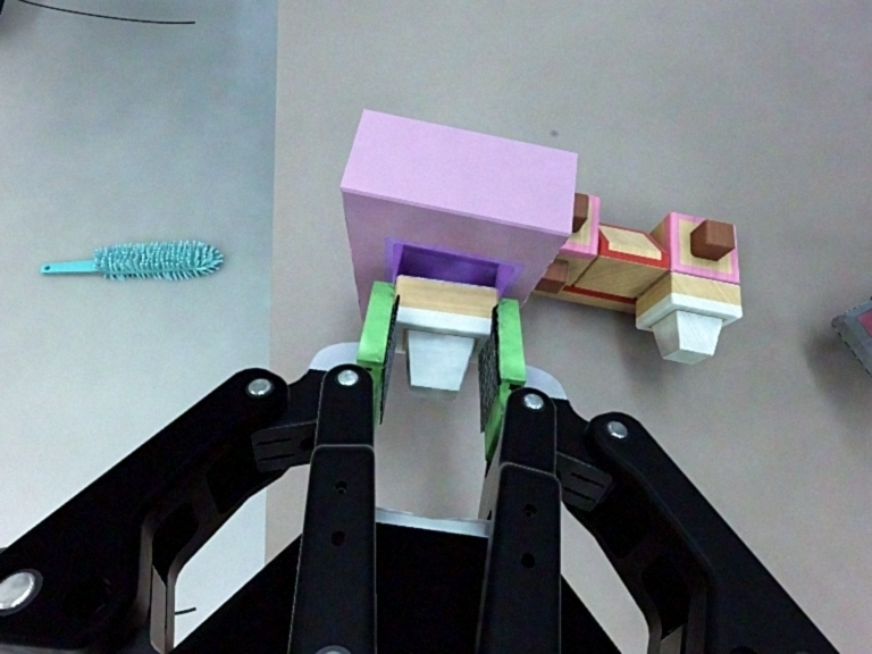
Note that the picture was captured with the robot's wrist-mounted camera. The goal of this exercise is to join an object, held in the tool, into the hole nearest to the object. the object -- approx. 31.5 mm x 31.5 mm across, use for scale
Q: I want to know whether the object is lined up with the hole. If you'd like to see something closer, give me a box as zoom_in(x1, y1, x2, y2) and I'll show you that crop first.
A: zoom_in(300, 190, 580, 470)
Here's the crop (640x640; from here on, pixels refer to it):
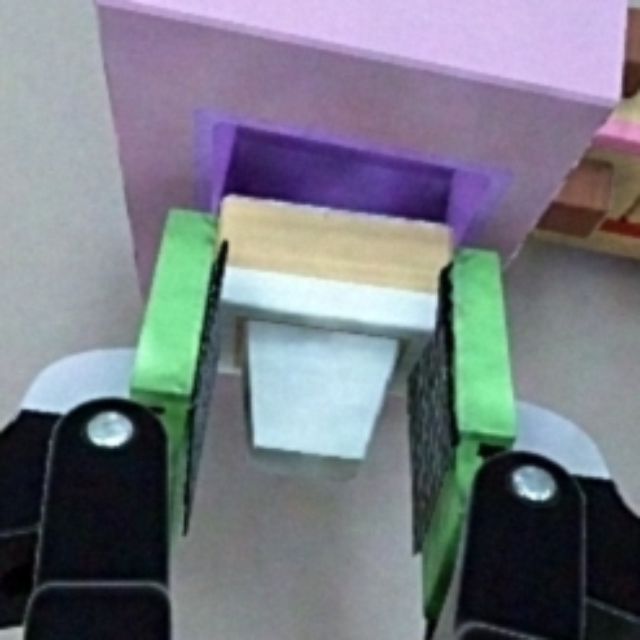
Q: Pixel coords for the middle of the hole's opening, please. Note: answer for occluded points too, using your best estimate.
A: (337, 211)
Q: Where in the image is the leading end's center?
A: (328, 253)
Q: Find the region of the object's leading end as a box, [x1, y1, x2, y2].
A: [221, 190, 456, 305]
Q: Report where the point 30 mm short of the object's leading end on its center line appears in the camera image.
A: (305, 452)
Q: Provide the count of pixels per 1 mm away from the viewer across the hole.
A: 3.1
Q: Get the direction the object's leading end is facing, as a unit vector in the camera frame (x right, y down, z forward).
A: [0.11, -0.93, 0.35]
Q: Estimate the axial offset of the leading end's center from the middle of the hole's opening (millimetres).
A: 5.3 mm
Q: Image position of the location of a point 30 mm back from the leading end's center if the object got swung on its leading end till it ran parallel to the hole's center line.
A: (292, 449)
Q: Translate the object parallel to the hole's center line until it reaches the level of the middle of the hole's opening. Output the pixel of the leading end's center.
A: (334, 221)
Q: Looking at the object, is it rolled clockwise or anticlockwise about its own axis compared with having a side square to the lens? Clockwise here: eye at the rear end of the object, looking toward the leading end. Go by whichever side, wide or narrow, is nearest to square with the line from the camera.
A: clockwise
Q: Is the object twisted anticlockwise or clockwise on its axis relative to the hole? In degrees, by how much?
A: 0°
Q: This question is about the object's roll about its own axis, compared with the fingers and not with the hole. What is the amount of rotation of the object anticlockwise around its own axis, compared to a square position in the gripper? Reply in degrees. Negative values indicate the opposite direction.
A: 0
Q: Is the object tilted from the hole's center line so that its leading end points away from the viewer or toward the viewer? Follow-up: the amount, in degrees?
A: toward, 1°
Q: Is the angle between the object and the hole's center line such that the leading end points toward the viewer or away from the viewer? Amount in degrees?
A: toward, 1°
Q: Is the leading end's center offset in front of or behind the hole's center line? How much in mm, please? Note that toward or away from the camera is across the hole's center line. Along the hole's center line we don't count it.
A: behind, 3.3 mm
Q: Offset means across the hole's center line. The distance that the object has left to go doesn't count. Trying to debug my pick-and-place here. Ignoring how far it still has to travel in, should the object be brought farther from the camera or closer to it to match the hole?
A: Closer
